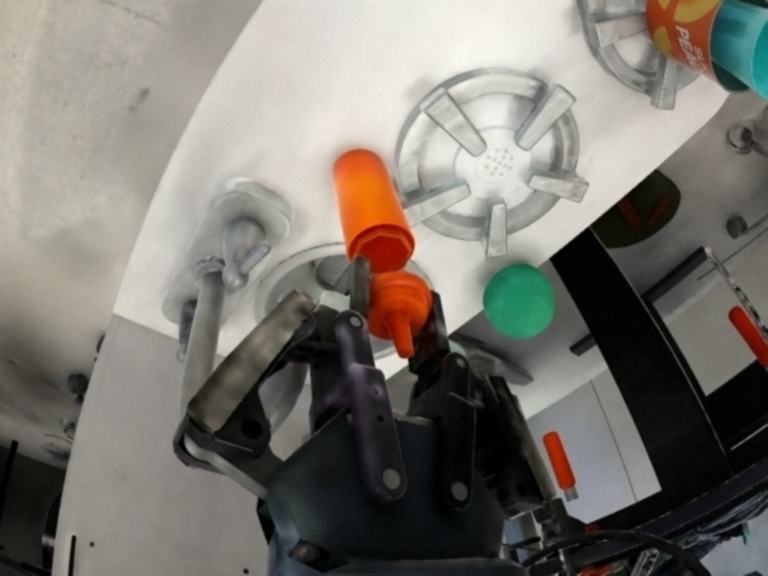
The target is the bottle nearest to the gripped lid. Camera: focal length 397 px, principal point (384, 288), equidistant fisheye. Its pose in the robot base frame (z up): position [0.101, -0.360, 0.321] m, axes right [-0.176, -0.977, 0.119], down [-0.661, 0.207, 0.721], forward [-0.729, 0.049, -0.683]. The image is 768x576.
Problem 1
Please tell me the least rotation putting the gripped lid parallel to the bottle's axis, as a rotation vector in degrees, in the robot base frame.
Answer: [0, -5, 0]
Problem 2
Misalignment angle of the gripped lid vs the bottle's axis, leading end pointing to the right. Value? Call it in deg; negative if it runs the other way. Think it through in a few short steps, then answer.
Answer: Leading end at (392, 300)
30 mm back along its center line: (401, 352)
If it were straight, that would be at (402, 356)
The difference has a component of 0.1 px to the right
At about 2.52 px/mm, that's 0.1 / 2.52 = 0.0 mm
Its back end leans asin(0.0 / 30) = 0° that way
Answer: 0
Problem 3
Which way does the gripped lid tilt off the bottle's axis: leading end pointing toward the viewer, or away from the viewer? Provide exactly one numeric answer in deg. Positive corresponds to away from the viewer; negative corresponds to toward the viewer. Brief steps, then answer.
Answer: If it were straight, the gripped lid would be seen about 49° from end-on
It's seen about 44° from end-on
Its back end leans 49 - 44 = 5° toward the viewer, so its leading end points away from the viewer
Answer: 5
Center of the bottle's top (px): (383, 255)
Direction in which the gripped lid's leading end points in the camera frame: [-0.11, -0.66, 0.74]
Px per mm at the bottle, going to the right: 2.0
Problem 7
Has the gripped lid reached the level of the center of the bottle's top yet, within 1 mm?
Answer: No
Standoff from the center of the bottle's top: 29.9 mm
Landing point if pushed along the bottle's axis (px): (384, 256)
